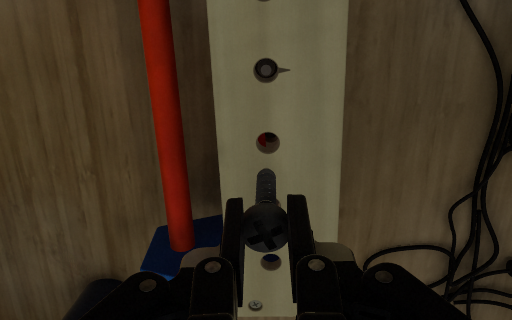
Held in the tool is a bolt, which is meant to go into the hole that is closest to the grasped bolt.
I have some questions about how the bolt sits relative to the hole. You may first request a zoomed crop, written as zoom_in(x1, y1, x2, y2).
zoom_in(220, 110, 340, 230)
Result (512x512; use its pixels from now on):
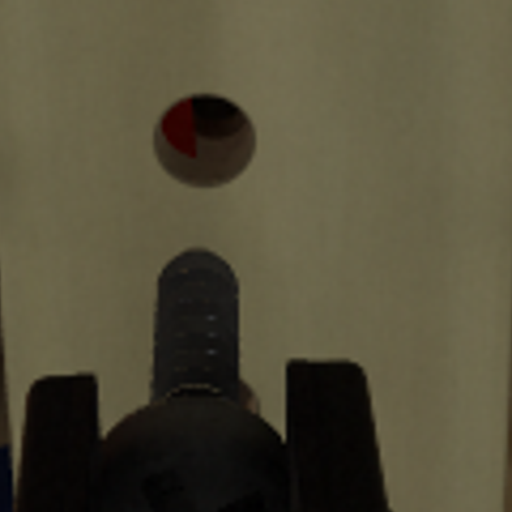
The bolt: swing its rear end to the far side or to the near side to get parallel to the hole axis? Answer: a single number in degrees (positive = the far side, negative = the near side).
-3
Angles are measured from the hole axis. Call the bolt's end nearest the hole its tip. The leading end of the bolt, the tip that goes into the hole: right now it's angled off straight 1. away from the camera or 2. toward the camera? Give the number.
2
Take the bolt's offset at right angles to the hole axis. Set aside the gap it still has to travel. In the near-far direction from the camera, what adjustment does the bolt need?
Move it nearer the camera.
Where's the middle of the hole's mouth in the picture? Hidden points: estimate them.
(204, 141)
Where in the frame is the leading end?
(198, 268)
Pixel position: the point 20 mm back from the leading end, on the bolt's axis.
(196, 360)
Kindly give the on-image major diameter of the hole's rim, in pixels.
95
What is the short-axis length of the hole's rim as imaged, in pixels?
87
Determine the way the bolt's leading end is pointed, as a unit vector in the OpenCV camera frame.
[0.03, -0.46, 0.89]
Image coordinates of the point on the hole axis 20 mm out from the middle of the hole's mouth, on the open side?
(203, 205)
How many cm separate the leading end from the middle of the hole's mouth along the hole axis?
3.39 cm
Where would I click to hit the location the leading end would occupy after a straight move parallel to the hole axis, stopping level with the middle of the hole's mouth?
(201, 152)
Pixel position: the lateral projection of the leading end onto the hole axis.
(201, 255)
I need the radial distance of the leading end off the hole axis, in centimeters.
0.16
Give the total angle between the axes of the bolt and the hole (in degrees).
3
